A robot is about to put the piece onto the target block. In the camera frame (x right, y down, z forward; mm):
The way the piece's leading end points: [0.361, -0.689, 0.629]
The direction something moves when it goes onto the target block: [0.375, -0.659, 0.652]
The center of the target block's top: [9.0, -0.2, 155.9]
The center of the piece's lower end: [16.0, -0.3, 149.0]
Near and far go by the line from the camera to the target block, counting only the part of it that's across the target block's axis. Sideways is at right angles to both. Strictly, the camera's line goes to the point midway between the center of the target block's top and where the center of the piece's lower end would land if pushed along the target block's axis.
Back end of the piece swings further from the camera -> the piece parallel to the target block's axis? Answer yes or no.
No

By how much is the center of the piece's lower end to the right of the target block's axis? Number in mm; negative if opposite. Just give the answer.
6.7

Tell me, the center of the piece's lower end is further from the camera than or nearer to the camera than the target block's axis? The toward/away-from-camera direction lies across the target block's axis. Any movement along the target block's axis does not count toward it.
Nearer

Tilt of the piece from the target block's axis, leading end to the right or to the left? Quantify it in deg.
1° left
